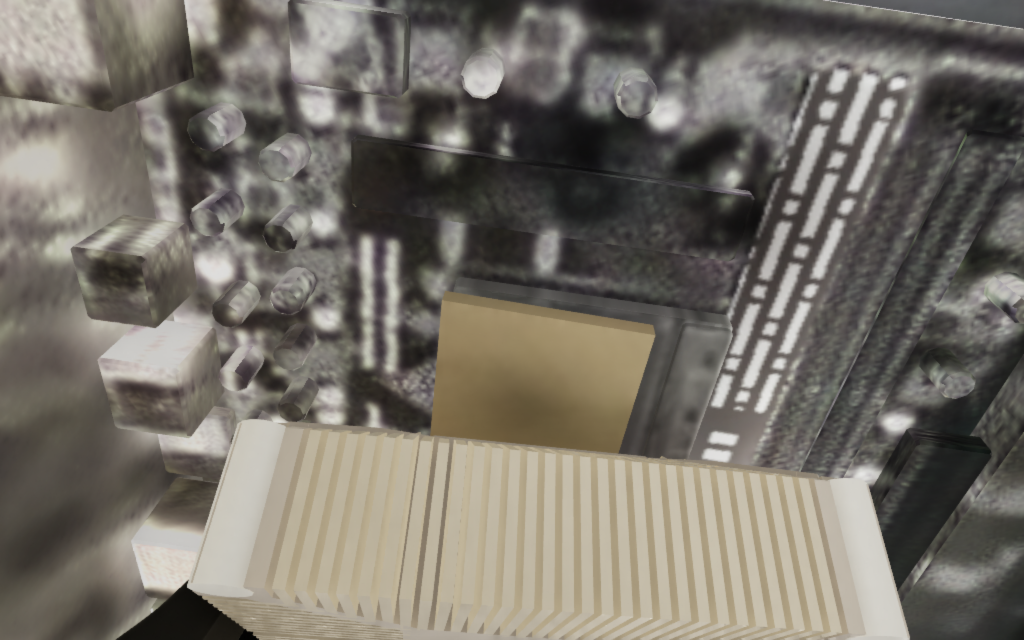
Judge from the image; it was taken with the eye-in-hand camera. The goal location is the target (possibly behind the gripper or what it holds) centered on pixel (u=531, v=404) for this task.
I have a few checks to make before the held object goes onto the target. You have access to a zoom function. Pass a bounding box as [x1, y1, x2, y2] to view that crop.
[380, 110, 910, 640]
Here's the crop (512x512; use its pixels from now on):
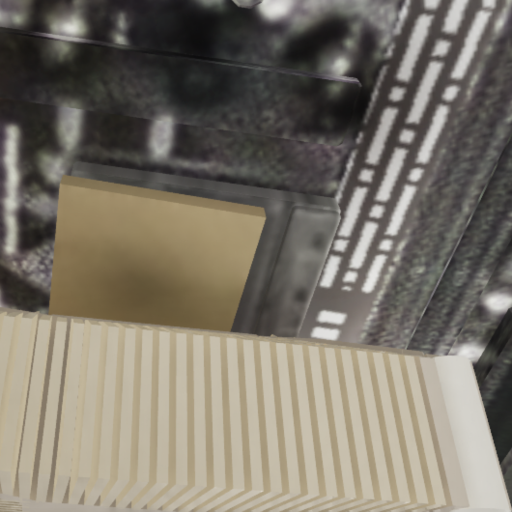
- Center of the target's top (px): [146, 284]
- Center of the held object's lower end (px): [140, 357]
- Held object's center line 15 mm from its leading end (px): [137, 447]
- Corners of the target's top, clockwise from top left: [59, 182], [268, 215], [220, 369], [43, 342]
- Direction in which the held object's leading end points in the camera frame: [0.05, -0.83, 0.56]
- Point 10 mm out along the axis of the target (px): [144, 316]
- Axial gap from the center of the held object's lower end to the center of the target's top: 21.5 mm
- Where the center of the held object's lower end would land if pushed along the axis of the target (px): [146, 281]
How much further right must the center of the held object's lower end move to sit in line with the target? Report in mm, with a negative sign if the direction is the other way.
0.1
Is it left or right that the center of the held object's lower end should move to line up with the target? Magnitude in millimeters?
0.1 mm right
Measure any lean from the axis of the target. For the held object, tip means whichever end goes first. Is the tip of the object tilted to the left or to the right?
The tip is tilted to the left.
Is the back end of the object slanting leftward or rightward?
It slants rightward.
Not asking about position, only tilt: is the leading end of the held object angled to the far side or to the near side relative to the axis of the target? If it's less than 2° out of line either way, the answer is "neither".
Near side
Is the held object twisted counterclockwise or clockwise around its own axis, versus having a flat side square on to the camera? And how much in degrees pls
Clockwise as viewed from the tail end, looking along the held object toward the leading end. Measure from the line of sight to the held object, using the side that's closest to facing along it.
8° clockwise
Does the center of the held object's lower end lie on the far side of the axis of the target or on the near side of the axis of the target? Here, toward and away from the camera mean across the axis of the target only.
Near side
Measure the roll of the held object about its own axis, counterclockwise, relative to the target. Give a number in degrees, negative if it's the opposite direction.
-1
